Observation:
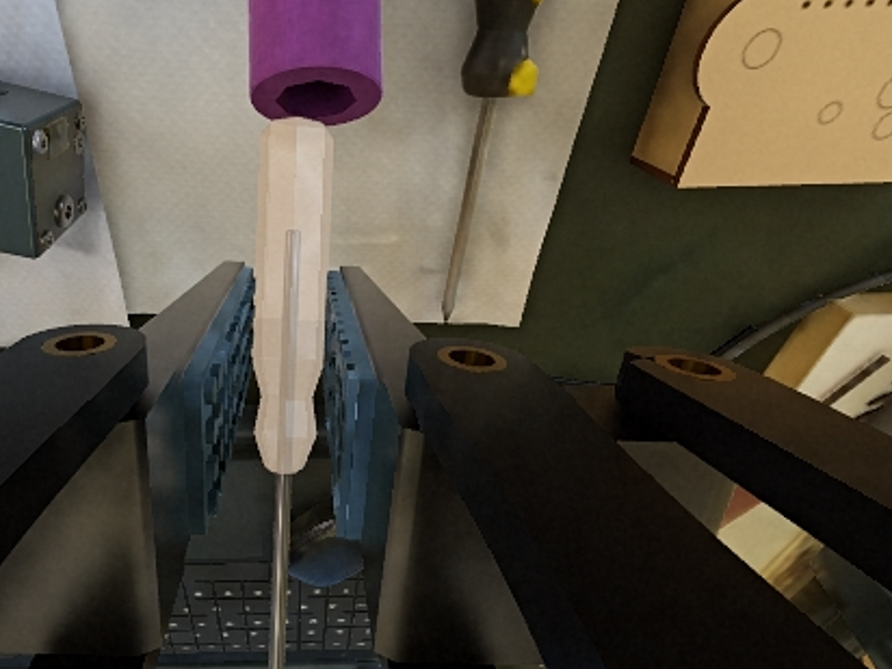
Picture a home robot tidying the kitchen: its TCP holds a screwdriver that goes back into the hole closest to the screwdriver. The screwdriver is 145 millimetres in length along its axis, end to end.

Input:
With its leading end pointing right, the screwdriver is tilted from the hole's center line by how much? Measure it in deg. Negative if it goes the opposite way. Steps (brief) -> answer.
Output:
Leading end at [297, 129]
50 mm back along its center line: [288, 359]
If it were straight, that would be at [301, 359]
The difference has a component of 13.2 px left
At about 4.59 px/mm, that's 13.2 / 4.59 = 2.9 mm
Its back end leans asin(2.9 / 50) = 3° that way, so its leading end points right
Final answer: 3
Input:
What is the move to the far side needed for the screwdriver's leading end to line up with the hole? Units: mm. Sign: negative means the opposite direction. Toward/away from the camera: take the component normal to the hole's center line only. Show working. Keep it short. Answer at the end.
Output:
Leading end at [297, 129], hole at [316, 100]
Gap along the axis ≈ 7.5 mm
Pushed straight in, it lands at [296, 95]
Its miss has a component of 5.7 px to the near side
Scale that way ≈ 2.13 px/mm
Offset = 5.7 / 2.13 = 2.7 mm
Final answer: 2.7
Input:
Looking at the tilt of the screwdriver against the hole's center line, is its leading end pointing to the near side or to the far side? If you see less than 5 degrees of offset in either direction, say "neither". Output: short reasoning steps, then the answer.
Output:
If it were straight, the screwdriver would be seen about 68° from end-on
It's seen about 67° from end-on
Its back end leans 68 - 67 = 1° to the near side, so its leading end points to the far side
Final answer: neither
